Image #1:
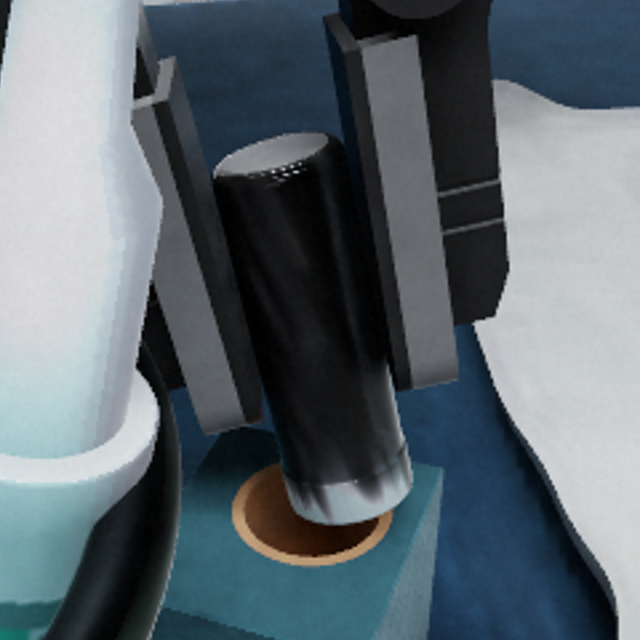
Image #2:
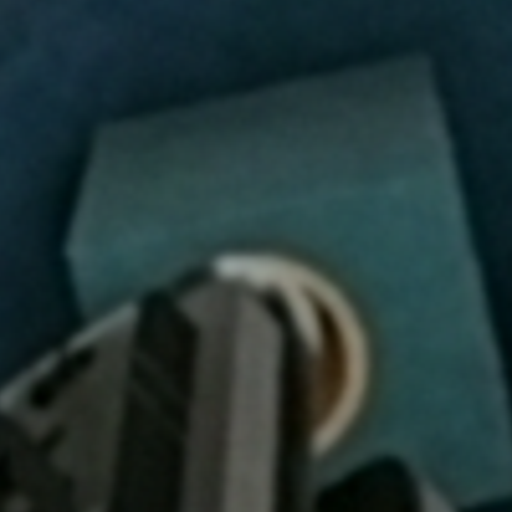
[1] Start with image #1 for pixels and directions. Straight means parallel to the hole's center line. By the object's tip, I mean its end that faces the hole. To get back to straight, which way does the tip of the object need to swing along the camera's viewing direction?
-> Away from the camera
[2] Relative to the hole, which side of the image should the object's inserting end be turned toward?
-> Left
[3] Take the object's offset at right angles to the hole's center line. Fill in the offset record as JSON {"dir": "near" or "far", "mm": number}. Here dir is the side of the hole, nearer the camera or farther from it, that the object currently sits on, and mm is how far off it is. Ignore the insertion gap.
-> {"dir": "near", "mm": 1.3}
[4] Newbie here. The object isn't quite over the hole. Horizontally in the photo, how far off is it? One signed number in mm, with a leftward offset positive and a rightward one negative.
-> -5.1 mm
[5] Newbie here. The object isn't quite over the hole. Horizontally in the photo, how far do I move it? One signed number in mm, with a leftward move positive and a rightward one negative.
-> +5.1 mm
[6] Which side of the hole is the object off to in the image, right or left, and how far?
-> Right, 5.1 mm
